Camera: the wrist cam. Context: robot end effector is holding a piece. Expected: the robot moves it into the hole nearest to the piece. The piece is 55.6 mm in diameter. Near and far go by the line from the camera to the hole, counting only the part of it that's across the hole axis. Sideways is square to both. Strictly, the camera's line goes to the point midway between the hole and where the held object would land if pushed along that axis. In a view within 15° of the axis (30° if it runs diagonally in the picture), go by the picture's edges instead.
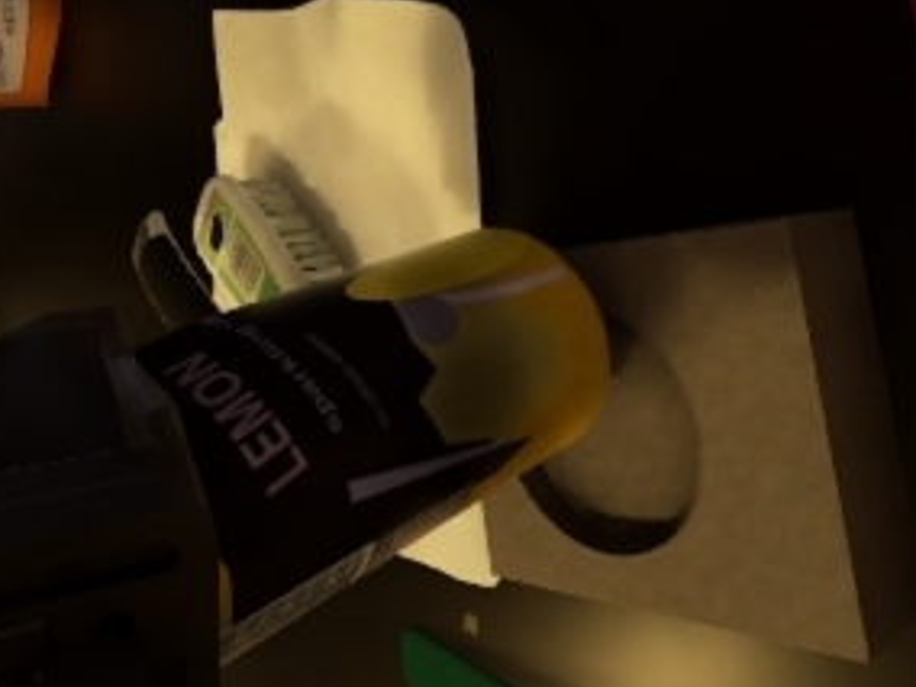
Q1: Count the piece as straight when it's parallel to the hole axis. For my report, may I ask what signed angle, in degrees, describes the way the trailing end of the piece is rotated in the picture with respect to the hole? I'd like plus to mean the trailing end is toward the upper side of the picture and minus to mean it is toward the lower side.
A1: -9°
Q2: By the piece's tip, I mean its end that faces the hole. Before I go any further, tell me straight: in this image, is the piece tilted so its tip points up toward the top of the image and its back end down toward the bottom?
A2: Yes
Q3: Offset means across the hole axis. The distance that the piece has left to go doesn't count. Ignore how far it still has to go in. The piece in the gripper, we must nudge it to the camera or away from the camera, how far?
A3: To the camera, 5 mm.
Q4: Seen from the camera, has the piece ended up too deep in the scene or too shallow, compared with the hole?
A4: Too deep
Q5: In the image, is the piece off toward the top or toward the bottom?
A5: Top
